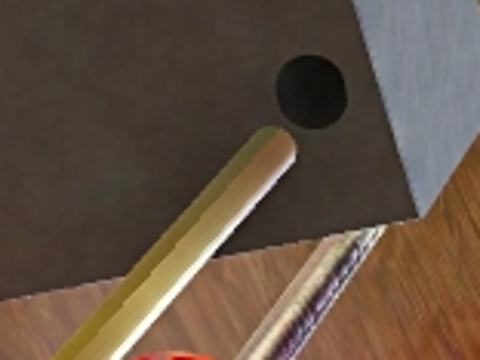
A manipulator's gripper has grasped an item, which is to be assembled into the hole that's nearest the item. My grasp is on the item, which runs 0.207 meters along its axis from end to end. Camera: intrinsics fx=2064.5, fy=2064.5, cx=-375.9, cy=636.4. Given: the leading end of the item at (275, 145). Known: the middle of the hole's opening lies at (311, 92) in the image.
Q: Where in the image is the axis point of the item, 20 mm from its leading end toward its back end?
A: (178, 241)

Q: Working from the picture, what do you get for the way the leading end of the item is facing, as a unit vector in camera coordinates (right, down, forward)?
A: [0.61, -0.57, 0.55]

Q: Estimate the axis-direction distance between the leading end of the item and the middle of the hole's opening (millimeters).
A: 11.2

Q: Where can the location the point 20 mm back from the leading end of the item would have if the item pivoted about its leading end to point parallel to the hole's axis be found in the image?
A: (202, 239)

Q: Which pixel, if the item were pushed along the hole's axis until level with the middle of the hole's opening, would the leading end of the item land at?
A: (313, 98)

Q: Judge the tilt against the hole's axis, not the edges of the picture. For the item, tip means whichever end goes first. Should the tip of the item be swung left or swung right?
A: It should be swung left.

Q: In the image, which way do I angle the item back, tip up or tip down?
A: Tip down

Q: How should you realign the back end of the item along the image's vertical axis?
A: Tilt it up
